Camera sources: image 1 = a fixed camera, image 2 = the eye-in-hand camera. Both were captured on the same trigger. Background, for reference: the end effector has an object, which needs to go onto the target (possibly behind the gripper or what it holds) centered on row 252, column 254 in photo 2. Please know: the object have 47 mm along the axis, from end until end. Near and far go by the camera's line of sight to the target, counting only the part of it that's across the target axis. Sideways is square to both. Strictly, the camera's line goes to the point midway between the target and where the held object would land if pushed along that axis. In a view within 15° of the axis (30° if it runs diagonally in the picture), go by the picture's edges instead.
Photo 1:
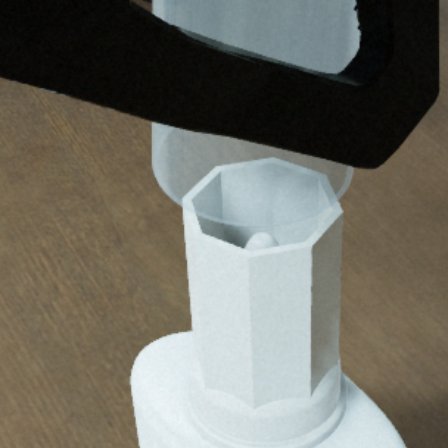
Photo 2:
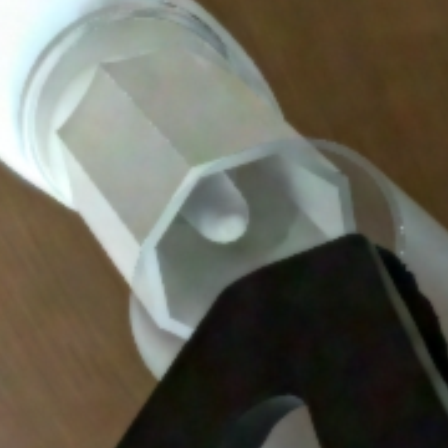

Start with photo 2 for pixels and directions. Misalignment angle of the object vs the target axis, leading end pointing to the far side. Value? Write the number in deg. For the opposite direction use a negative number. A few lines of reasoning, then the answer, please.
If it were straight, the object would be seen about 34° from end-on
It's seen about 38° from end-on
Its back end leans 38 - 34 = 4° to the far side, so its leading end points to the near side
=> -4
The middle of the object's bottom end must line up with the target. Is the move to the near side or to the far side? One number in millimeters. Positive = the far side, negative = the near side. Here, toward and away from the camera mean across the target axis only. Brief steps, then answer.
Photo 2: leading end at (271, 276), target at (254, 252)
Photo 1: leading end at (252, 161), target at (261, 204)
Let g be the gap along the axis, d the offset away from photo 2's camera, and s the offset to the right in photo 2
s ≈ -0.3 mm
In photo 2 it looks 3.1 mm out along the axis: 0.54 g + 0.84 d = 3.1
In photo 1 it looks 6.9 mm out along the axis: 0.79 g - 0.48 d + 0.39 s = 6.9
Solving: g = 8.0 mm, d = -1.5 mm
=> 1.5
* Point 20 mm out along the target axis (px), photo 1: (258, 99)
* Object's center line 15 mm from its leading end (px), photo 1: (256, 81)
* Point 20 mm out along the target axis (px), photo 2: (326, 334)
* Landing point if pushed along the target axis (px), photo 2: (244, 245)
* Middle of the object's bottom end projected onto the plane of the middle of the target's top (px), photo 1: (253, 201)
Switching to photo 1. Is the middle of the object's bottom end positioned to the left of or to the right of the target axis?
Left
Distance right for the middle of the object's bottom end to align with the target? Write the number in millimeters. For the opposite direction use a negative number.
1.2
